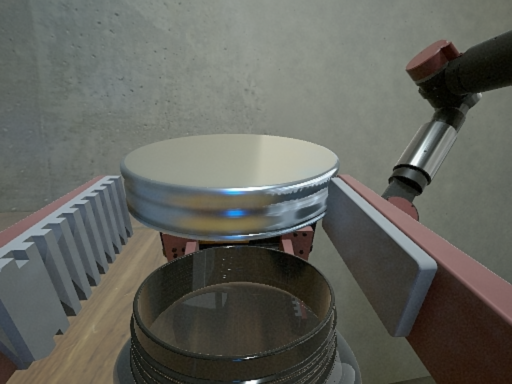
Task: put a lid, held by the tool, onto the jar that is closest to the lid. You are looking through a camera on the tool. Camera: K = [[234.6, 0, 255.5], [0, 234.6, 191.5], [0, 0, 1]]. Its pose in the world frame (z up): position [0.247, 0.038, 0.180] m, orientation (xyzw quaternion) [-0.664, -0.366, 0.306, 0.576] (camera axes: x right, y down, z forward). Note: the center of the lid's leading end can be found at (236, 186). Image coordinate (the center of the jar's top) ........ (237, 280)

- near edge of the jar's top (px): (237, 360)
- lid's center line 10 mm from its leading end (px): (235, 164)
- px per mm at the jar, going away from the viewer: 1.3
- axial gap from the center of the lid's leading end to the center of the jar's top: 37.3 mm
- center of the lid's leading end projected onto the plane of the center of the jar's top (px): (236, 267)
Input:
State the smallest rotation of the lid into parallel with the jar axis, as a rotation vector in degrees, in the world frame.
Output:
[-8, -12, 0]
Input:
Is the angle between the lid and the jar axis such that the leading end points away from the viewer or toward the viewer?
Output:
away
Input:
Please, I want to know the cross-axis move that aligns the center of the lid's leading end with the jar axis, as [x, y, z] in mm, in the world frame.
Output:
[10.0, -4.8, 0.0]
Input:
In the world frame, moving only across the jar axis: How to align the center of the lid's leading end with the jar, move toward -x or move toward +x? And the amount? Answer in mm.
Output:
+x, 10.0 mm
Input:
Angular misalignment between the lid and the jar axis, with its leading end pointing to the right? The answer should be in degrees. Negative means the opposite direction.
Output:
1.2
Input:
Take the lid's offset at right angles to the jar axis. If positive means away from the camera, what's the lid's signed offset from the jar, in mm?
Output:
+11.1 mm
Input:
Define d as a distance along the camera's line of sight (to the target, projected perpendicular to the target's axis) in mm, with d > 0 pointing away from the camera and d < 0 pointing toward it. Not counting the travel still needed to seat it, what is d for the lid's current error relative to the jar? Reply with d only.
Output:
11.1
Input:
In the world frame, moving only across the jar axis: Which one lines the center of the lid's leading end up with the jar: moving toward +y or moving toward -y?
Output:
-y
